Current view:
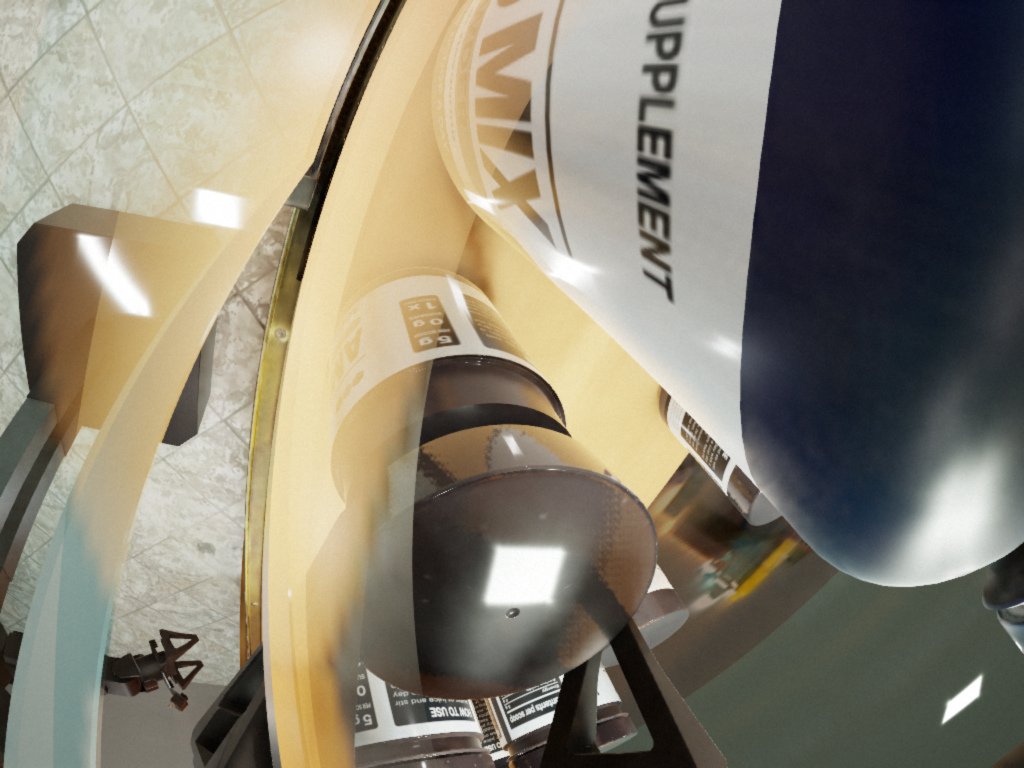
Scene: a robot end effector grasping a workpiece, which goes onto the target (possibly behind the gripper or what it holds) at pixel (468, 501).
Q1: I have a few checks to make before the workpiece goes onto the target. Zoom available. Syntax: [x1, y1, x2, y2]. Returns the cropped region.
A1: [240, 290, 700, 750]
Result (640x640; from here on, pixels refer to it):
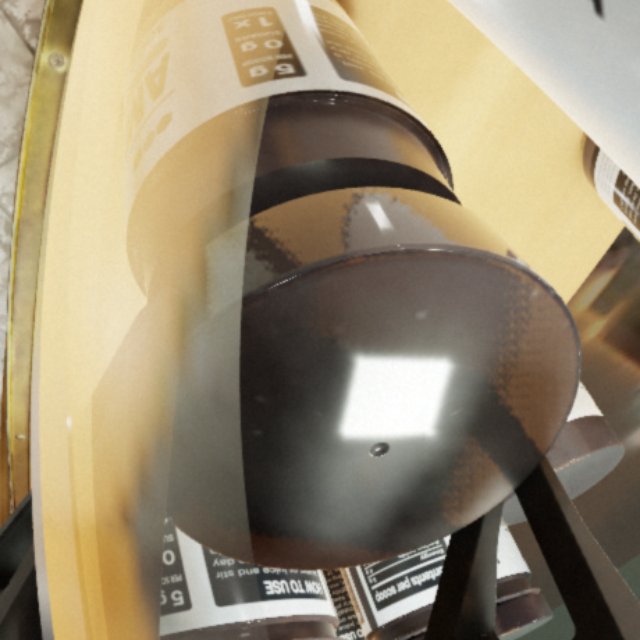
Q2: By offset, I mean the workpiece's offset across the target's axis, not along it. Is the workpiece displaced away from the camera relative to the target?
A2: Yes
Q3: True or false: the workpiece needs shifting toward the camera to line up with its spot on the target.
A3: True
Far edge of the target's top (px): (348, 376)
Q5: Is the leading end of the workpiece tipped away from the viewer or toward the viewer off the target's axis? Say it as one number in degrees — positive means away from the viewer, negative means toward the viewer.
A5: 15
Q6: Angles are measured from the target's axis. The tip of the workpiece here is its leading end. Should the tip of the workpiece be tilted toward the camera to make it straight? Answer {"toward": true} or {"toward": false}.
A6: {"toward": true}
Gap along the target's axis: 23.2 mm
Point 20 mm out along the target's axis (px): (341, 358)
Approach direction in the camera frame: [-0.33, -0.55, 0.77]
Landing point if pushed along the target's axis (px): (319, 297)
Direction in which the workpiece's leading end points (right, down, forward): [-0.29, -0.33, 0.90]
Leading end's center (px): (347, 372)
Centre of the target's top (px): (317, 294)
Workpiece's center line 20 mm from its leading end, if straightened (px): (376, 446)
